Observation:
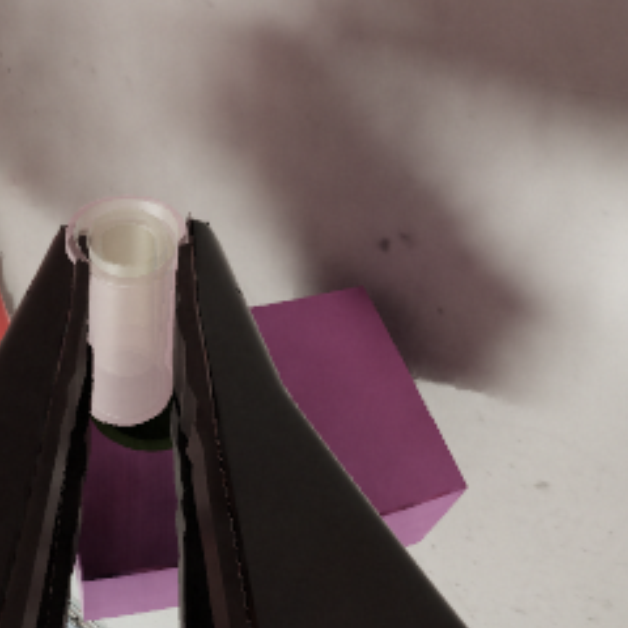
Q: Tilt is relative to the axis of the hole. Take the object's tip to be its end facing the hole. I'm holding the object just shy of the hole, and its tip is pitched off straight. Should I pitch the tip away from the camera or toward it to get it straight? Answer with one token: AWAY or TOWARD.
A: TOWARD
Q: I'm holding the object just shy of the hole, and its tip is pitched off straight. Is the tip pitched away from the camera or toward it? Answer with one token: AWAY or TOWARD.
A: AWAY
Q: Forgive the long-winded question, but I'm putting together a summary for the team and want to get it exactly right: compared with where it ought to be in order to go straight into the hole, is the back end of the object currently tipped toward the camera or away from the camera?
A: Toward
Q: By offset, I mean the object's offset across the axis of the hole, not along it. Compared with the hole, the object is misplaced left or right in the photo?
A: Left
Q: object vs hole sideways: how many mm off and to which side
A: 4.2 mm, left
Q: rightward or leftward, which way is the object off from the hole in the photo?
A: leftward
